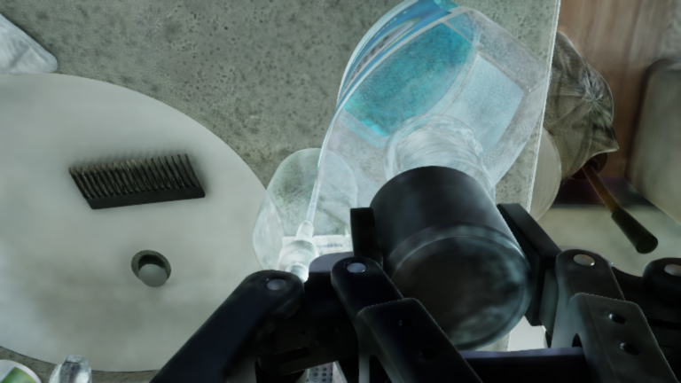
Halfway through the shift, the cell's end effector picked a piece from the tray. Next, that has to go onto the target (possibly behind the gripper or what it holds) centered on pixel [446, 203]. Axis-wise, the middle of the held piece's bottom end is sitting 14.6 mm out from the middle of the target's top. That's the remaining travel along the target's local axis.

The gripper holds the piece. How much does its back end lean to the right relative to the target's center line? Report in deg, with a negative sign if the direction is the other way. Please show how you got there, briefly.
Leading end at (429, 223)
30 mm back along its center line: (448, 270)
If it were straight, that would be at (441, 273)
The difference has a component of 7.3 px to the right
At about 3.6 px/mm, that's 7.3 / 3.6 = 2.0 mm
Its back end leans asin(2.0 / 30) = 4° that way, so its leading end points to the left
=> 4

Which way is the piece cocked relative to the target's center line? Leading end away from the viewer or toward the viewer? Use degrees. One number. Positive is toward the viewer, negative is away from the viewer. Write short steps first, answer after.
Leading end at (429, 223)
30 mm back along its center line: (448, 270)
If it were straight, that would be at (441, 273)
The difference has a component of 0.8 px toward the viewer
At about 3.02 px/mm, that's 0.8 / 3.02 = 0.3 mm
Its back end leans asin(0.3 / 30) = 1° that way, so its leading end points away from the viewer
=> -1

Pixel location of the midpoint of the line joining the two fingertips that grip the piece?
(431, 229)

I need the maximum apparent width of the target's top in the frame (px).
99 px

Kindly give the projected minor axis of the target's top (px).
86 px

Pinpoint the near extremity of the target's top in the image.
(434, 160)

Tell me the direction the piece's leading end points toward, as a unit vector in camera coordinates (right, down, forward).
[-0.01, -0.38, 0.92]

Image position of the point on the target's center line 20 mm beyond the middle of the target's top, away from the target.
(454, 230)

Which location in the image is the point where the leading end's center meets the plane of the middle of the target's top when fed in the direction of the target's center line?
(425, 204)

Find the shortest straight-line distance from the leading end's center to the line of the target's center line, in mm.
7.4 mm
